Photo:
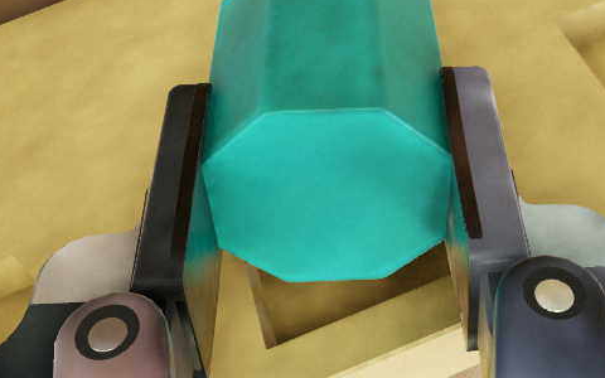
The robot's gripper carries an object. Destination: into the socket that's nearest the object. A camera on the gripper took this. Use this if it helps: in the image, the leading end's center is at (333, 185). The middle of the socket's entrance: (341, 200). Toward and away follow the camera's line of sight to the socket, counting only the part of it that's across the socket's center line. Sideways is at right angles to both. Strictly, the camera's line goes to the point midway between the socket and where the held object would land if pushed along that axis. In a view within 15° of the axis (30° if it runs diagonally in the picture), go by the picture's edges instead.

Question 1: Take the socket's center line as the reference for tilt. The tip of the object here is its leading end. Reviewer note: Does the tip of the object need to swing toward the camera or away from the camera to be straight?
The tip needs to swing 2.7° away from the camera.
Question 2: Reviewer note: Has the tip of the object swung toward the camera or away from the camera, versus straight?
The tip has swung 2.7° toward the camera.
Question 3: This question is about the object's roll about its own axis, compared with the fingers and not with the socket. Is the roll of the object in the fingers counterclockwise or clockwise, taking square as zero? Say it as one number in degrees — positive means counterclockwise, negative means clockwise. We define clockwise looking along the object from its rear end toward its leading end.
-0.7
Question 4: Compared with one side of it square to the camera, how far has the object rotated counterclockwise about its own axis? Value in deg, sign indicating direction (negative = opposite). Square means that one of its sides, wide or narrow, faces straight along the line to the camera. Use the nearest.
-1.0
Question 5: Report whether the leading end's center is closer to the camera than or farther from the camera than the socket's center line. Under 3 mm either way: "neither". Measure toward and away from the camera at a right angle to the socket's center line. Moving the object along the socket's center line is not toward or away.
neither
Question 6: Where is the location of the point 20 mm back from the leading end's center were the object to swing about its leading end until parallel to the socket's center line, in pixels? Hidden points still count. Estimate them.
(302, 116)
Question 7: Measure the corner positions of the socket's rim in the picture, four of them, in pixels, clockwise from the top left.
(218, 153), (401, 80), (490, 257), (266, 350)
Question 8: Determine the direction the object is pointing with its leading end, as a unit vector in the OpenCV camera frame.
[0.01, 0.76, 0.65]
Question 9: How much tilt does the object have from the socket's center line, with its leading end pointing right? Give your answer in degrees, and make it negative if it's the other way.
-14.0
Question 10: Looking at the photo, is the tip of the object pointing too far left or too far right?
It's pointing too far left.
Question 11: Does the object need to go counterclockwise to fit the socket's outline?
Yes
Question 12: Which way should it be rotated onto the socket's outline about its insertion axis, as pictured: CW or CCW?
CCW
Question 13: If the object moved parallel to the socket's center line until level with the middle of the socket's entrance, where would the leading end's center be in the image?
(339, 199)
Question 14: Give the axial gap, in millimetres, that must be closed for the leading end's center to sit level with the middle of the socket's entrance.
4.9 mm
